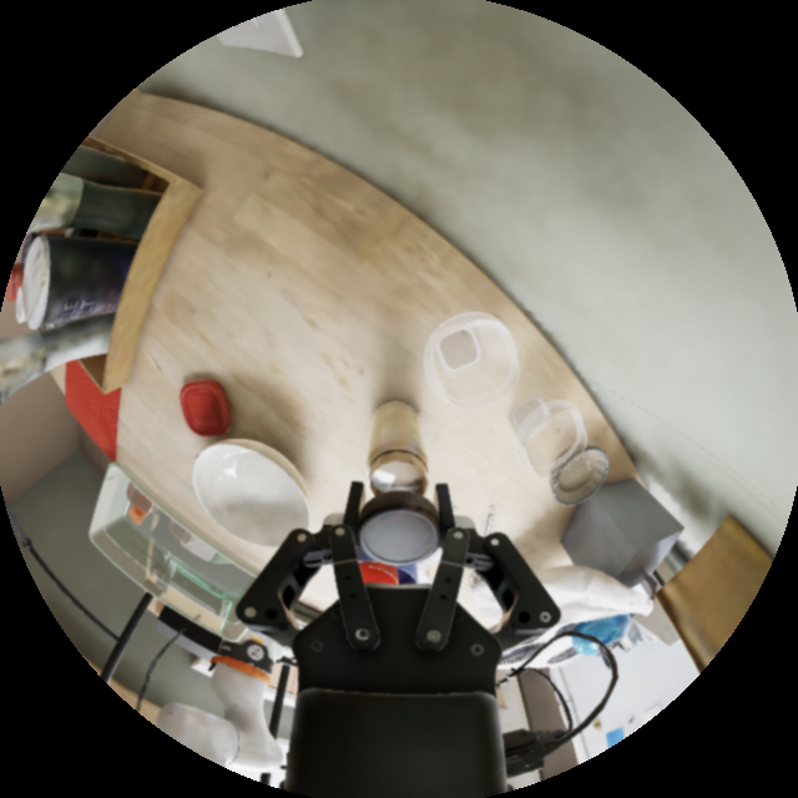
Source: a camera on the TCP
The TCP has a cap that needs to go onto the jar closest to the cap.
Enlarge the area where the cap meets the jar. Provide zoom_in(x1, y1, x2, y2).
zoom_in(320, 400, 490, 570)
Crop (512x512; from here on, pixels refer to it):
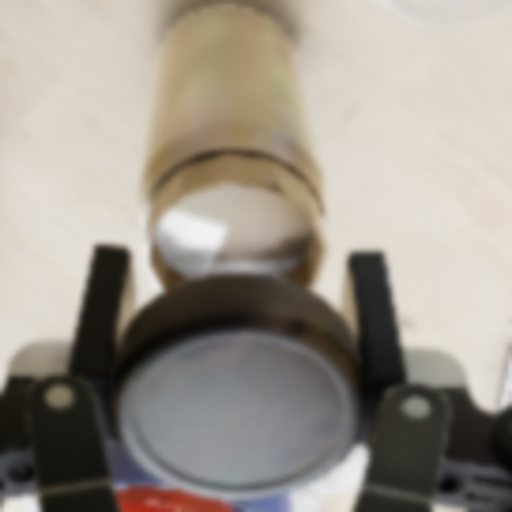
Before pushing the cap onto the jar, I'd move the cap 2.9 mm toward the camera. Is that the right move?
Not yet. Tilt the cap's rear end 7.7° away from the camera, pivoting on its leading end. Then make that move, and push it straight on.
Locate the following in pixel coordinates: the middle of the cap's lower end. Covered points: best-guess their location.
[237, 370]
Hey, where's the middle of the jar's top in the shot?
[233, 257]
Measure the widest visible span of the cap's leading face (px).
243 px
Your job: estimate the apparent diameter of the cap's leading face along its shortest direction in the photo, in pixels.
187 px
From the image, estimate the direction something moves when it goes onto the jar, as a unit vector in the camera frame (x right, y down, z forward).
[-0.02, -0.34, 0.94]
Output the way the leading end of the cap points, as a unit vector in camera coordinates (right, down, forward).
[-0.03, -0.21, 0.98]
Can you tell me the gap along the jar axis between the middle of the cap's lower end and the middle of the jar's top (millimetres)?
33.6 mm
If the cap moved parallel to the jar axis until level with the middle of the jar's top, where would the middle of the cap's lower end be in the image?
[235, 267]
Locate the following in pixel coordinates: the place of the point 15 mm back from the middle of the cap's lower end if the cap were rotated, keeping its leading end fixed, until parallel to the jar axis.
[238, 426]
